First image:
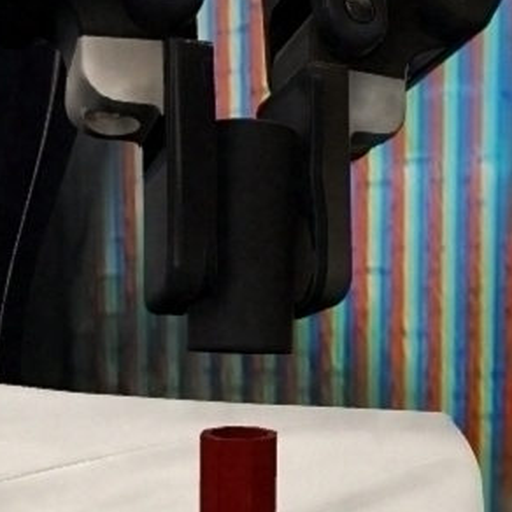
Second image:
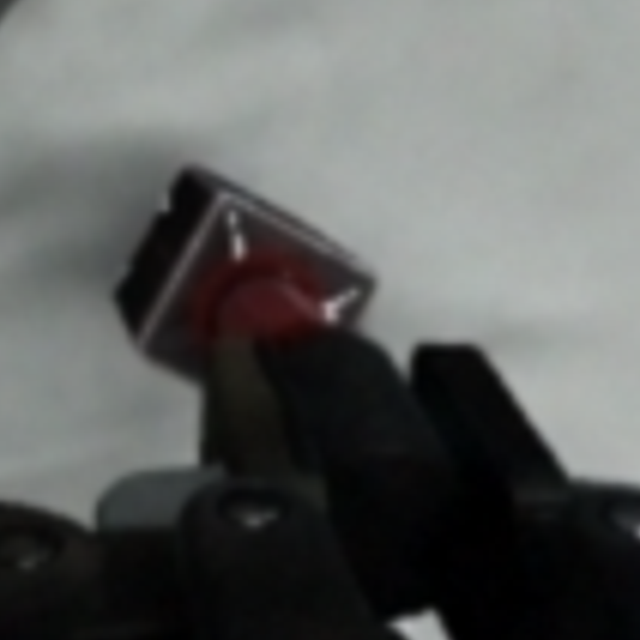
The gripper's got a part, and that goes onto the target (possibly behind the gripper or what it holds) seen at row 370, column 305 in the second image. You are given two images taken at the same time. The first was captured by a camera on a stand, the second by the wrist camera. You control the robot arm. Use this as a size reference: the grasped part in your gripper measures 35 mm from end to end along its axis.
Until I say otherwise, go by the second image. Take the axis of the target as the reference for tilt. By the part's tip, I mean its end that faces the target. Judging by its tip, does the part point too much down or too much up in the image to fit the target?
up

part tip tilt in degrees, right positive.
4.2

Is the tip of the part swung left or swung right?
It's swung right.

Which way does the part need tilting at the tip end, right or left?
Left
